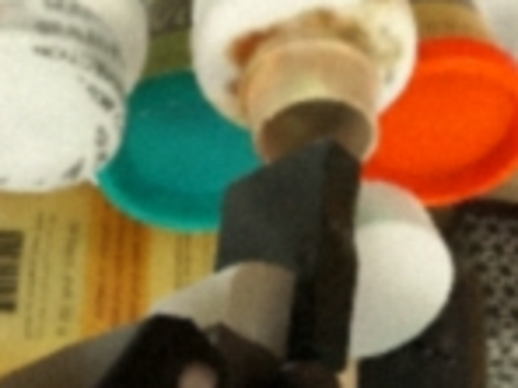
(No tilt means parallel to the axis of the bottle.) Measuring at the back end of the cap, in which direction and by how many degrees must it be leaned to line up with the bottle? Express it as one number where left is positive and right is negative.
+12.1°
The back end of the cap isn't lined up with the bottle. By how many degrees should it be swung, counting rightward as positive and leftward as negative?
-12.1°
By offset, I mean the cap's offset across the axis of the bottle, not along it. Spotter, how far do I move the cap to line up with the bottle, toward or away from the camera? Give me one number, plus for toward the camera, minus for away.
+5.9 mm
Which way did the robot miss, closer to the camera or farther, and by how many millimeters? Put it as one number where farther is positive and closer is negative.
+5.9 mm
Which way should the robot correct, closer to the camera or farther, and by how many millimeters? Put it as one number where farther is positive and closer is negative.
-5.9 mm
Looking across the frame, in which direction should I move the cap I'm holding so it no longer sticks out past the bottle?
To the left.
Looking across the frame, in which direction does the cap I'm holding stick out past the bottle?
To the right.
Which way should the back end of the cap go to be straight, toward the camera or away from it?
Away from the camera, by 14.2°.
